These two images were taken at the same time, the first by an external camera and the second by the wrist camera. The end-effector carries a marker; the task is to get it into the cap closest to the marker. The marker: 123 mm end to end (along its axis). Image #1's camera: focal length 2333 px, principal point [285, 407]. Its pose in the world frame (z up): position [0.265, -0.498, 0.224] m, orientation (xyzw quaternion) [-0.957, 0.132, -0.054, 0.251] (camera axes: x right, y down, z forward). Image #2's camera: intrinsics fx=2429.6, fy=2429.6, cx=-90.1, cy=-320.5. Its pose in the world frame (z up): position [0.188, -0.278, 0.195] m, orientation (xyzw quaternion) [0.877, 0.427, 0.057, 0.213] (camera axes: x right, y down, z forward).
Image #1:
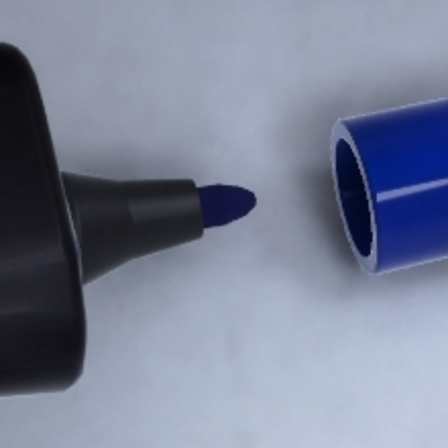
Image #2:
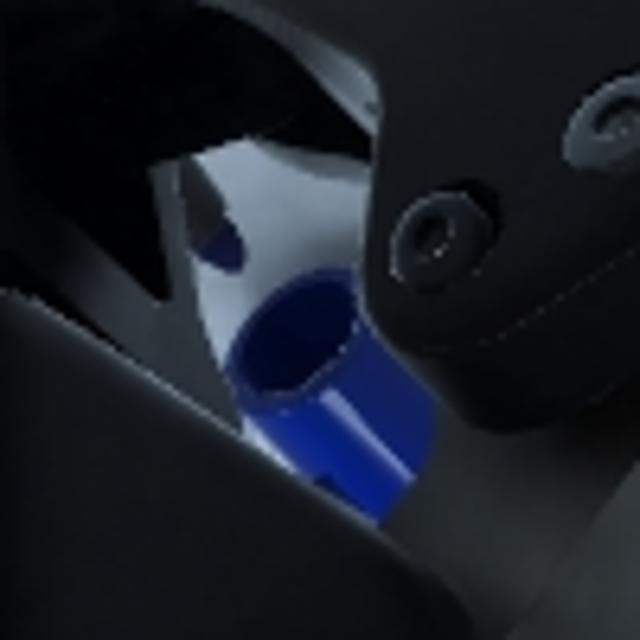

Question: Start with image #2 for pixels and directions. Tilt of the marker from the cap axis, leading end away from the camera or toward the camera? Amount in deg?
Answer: away, 4°

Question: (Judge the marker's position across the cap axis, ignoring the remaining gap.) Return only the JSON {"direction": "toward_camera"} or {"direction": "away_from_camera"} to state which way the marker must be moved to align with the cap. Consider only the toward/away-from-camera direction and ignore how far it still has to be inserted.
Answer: {"direction": "away_from_camera"}

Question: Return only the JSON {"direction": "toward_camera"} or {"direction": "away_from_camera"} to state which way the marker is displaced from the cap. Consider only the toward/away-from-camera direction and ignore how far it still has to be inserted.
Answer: {"direction": "toward_camera"}
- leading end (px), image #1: [256, 198]
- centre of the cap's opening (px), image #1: [353, 198]
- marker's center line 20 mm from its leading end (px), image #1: [79, 227]
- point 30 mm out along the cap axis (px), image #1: [92, 255]
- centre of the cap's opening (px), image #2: [297, 337]
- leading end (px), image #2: [241, 268]
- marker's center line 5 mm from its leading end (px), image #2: [210, 235]
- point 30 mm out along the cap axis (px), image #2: [106, 125]
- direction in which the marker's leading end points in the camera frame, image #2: [0.63, 0.69, 0.36]
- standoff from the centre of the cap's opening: 11 mm
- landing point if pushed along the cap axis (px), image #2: [310, 344]
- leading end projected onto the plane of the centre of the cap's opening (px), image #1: [351, 178]
